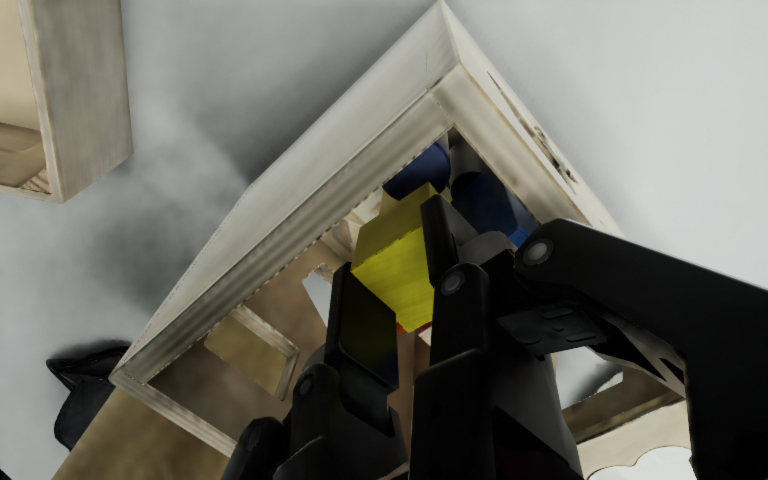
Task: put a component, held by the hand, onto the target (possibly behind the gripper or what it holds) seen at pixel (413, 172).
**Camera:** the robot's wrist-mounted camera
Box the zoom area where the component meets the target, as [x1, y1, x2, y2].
[300, 100, 570, 370]
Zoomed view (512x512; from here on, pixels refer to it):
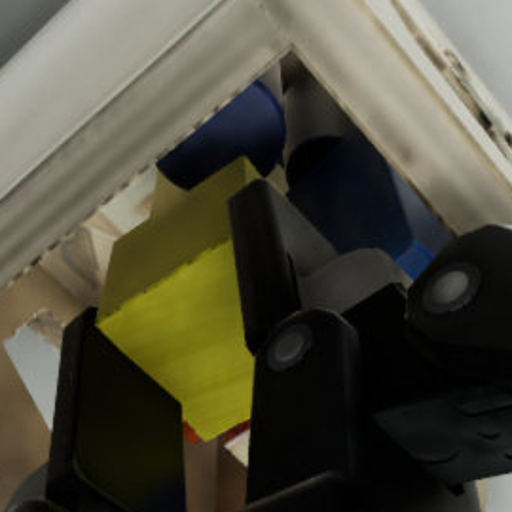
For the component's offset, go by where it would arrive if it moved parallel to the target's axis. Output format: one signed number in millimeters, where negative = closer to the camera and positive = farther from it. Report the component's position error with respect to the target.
10.1
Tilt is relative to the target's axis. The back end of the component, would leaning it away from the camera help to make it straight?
Yes
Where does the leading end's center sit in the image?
(224, 257)
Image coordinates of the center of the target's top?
(215, 136)
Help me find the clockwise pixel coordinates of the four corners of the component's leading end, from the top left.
(111, 241), (243, 152), (337, 272), (207, 349)
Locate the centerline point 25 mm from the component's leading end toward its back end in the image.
(224, 333)
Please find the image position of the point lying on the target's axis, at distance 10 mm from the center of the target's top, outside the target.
(214, 156)
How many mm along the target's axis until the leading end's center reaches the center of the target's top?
31.3 mm
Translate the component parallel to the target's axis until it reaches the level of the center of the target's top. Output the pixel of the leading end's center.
(226, 181)
